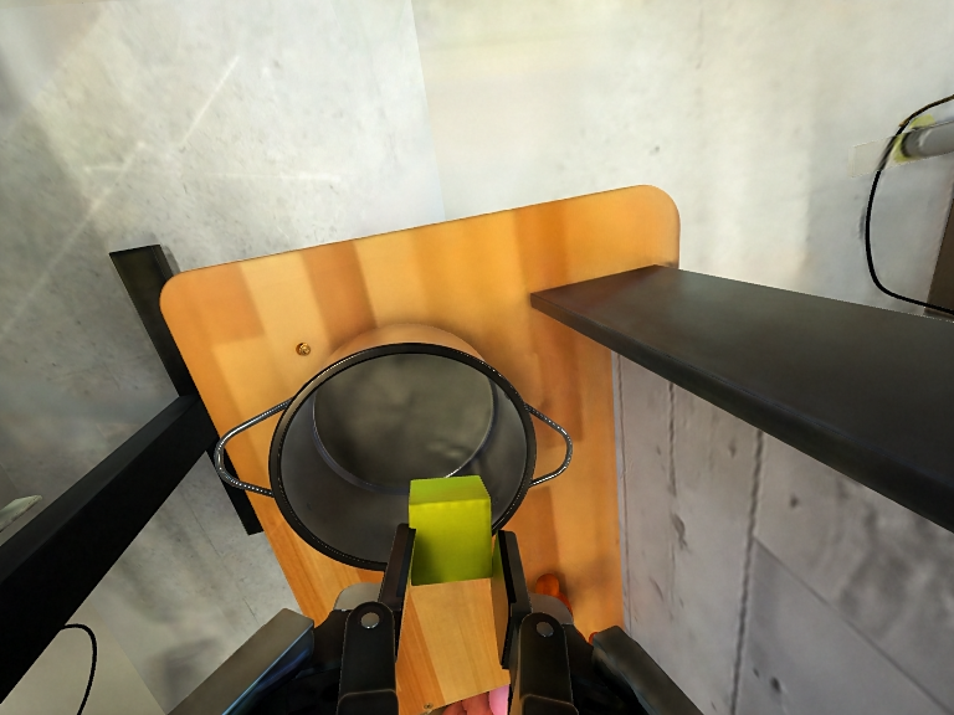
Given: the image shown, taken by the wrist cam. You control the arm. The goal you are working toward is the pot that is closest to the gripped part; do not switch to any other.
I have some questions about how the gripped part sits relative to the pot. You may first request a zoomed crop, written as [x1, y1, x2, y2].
[140, 200, 620, 680]
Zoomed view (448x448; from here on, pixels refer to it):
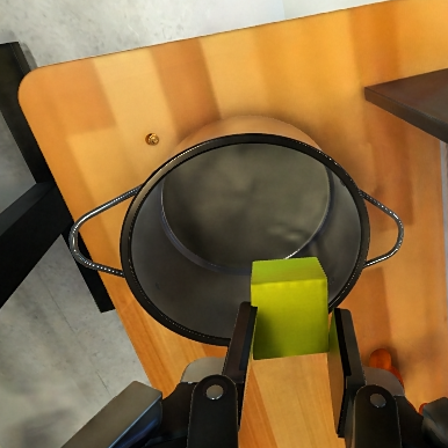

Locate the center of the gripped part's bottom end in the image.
[285, 290]

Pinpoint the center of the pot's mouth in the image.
[252, 251]

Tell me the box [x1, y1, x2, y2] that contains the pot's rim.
[129, 143, 362, 341]

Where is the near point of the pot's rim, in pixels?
[238, 144]

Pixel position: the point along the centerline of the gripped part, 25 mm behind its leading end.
[289, 314]

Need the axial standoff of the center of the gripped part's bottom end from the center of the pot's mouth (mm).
31.5 mm

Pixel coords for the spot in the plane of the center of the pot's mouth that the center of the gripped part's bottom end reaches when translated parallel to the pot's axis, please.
[279, 250]

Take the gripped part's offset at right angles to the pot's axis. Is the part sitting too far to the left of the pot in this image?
No

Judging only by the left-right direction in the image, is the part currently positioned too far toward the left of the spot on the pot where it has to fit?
No

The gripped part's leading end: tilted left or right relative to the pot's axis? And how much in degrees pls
Right, 1°

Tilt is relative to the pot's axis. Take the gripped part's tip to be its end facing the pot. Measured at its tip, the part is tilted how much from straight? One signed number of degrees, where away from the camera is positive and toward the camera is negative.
+19°

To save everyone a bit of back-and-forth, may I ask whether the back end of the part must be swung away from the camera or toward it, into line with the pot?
Away

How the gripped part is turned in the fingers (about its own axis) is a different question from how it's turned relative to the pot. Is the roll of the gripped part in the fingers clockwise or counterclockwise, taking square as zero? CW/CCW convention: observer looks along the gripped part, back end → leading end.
Counterclockwise

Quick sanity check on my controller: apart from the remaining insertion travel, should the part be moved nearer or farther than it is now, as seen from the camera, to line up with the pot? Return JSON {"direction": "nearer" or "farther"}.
{"direction": "nearer"}

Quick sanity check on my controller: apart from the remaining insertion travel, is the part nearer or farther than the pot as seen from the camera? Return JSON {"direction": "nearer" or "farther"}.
{"direction": "farther"}
